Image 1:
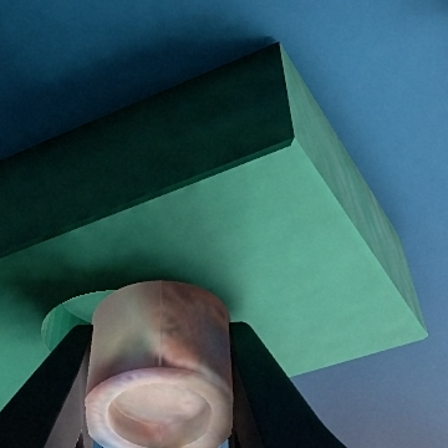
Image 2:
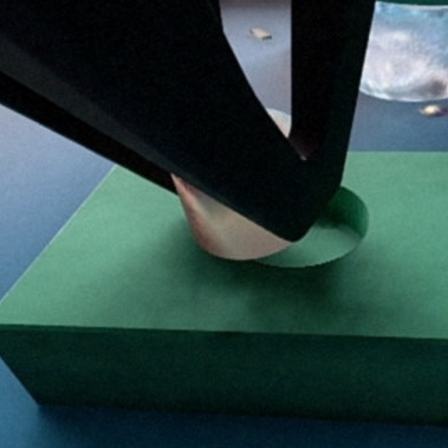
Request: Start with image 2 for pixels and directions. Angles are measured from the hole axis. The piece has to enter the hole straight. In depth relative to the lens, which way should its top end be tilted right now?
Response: Away from the lens
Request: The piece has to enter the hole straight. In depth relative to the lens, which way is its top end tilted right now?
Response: Toward the lens
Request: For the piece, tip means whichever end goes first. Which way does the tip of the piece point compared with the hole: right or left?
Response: Right
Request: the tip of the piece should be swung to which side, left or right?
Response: left
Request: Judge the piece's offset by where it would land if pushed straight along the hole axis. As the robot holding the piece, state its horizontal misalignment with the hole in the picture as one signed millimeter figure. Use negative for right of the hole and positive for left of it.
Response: +8 mm
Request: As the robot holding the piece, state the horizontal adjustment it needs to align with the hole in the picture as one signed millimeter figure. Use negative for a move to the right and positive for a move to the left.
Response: -8 mm
